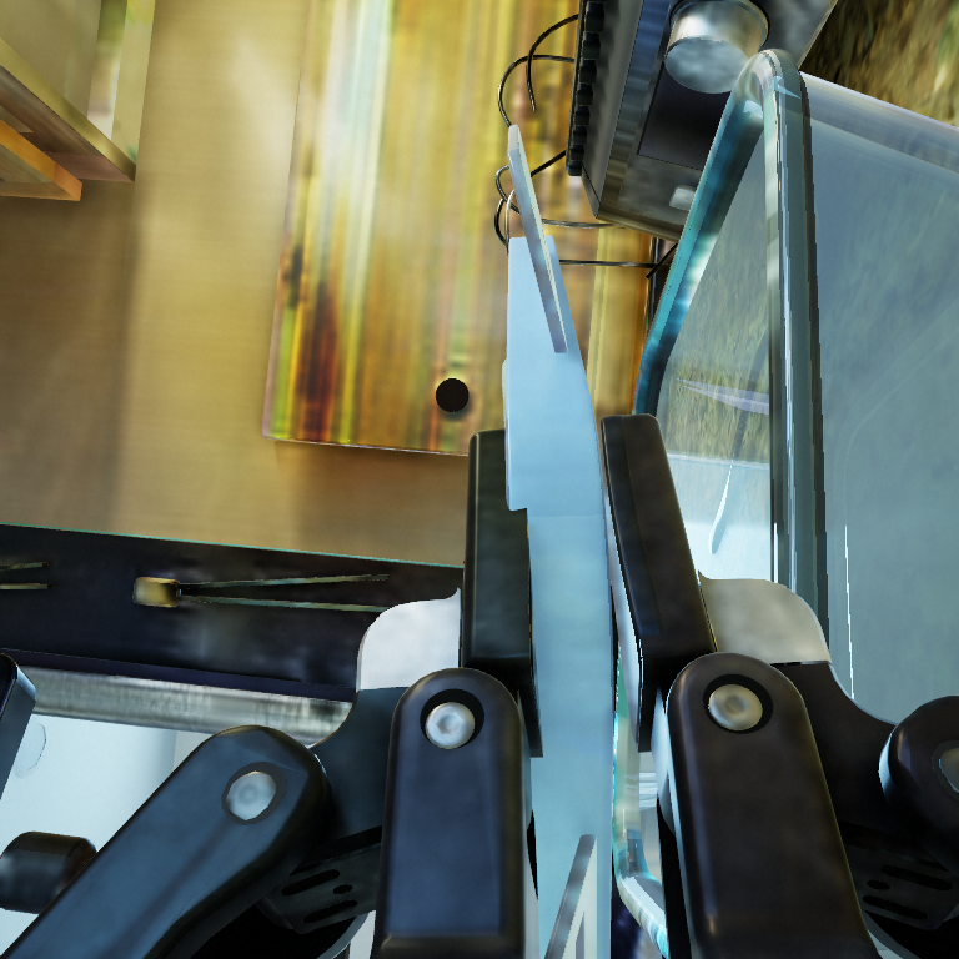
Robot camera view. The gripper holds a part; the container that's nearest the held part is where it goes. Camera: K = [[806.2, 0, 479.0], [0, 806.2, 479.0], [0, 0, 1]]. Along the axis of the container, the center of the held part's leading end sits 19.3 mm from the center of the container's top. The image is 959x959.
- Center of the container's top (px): (665, 547)
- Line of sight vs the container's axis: 80°
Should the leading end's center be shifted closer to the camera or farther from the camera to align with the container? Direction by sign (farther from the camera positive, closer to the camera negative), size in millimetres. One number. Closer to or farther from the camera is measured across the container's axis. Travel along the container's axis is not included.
-9.4
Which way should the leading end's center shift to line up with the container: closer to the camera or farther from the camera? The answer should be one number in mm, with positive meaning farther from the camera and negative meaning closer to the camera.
-9.4
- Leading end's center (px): (572, 635)
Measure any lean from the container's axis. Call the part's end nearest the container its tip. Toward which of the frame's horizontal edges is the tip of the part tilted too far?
Toward the top edge
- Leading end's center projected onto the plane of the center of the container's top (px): (652, 643)
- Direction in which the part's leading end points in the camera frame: [1.00, -0.04, -0.06]
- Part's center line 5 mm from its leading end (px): (551, 635)
